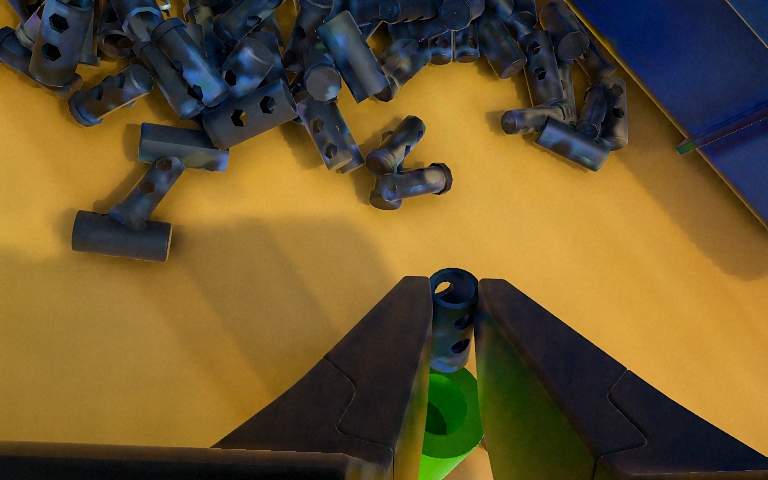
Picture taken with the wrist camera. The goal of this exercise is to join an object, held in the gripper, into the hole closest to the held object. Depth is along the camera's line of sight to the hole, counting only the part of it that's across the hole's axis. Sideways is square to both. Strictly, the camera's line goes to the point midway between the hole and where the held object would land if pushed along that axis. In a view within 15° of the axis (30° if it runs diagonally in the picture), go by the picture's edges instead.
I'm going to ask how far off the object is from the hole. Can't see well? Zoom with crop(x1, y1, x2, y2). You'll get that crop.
crop(340, 220, 590, 470)
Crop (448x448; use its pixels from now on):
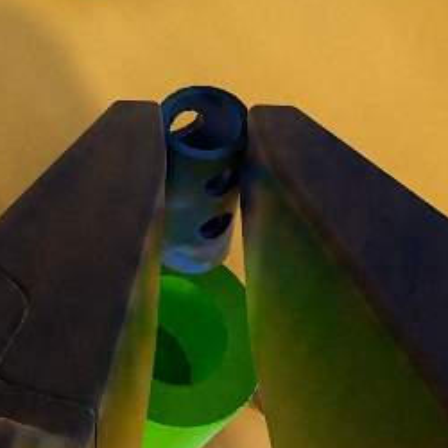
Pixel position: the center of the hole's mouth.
(173, 329)
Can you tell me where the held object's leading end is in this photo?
(189, 238)
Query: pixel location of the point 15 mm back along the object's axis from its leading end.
(201, 142)
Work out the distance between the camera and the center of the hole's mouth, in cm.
12.0 cm
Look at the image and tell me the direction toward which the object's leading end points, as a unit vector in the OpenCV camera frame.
[-0.01, 0.70, 0.72]
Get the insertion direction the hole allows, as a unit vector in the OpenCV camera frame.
[-0.25, 0.57, 0.78]
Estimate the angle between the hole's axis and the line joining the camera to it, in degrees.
29.6°
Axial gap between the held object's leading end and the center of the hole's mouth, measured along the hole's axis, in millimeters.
2.5 mm
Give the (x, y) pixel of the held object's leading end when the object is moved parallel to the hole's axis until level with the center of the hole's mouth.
(181, 249)
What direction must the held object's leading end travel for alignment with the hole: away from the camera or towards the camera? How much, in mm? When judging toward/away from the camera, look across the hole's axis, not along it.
Towards, 7.7 mm
